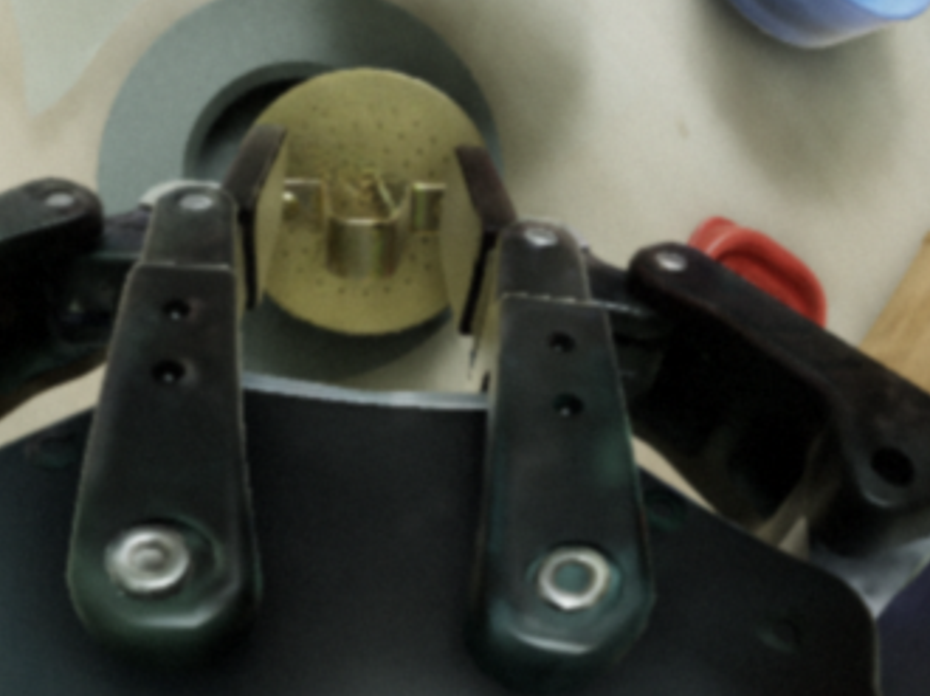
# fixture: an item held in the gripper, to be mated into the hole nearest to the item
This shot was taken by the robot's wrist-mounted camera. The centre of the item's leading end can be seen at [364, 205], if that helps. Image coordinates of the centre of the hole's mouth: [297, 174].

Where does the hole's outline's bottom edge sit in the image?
[295, 292]
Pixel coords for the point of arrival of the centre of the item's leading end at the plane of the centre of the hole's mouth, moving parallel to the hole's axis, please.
[359, 211]
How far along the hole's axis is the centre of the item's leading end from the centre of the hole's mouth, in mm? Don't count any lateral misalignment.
Hard to tell when looking along the axis: about 19 to 36 mm. A look from the side would settle it.
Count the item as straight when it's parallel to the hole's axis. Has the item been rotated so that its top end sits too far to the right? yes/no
no
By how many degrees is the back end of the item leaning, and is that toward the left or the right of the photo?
2°, toward the left.
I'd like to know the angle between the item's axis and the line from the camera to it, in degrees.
10
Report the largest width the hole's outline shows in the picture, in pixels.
233
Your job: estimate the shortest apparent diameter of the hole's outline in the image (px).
229
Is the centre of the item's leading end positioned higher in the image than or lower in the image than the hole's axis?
lower
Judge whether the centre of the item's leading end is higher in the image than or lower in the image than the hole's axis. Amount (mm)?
9 mm lower
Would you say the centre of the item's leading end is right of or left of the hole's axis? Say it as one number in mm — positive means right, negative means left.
+16
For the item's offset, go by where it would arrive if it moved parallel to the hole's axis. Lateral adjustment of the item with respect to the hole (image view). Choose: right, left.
Left
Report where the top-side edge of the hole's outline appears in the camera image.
[300, 61]
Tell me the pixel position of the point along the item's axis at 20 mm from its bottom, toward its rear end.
[366, 223]
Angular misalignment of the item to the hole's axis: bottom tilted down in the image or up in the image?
up
